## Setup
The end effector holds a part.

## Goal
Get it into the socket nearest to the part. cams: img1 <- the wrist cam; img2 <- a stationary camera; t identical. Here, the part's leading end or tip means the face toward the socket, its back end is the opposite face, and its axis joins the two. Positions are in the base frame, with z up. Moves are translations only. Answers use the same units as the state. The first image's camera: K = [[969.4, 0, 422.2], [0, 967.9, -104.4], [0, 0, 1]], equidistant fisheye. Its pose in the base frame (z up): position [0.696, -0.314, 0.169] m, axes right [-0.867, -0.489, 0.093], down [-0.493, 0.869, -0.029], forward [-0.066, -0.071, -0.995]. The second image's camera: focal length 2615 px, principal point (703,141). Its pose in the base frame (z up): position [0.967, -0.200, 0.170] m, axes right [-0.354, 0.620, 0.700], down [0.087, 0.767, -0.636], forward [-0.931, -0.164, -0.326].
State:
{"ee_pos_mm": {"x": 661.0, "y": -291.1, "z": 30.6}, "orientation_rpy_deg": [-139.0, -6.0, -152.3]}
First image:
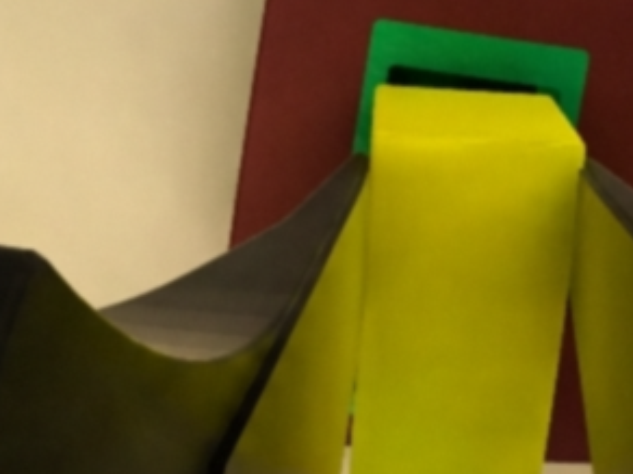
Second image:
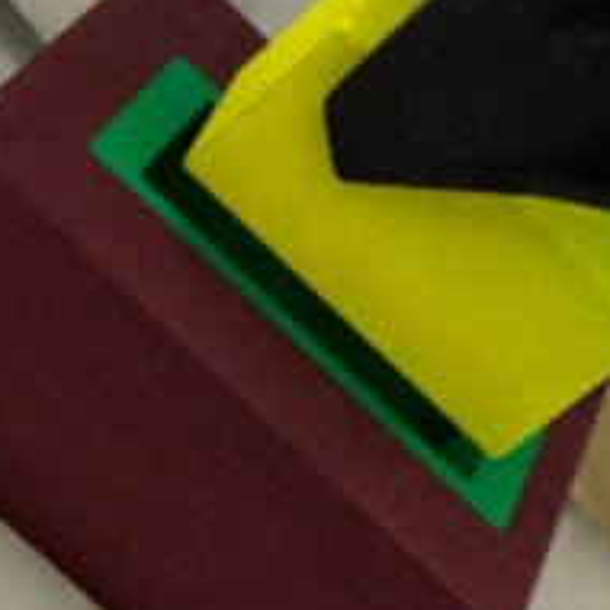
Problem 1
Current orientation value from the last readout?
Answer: [-139.0, -6.0, -152.3]
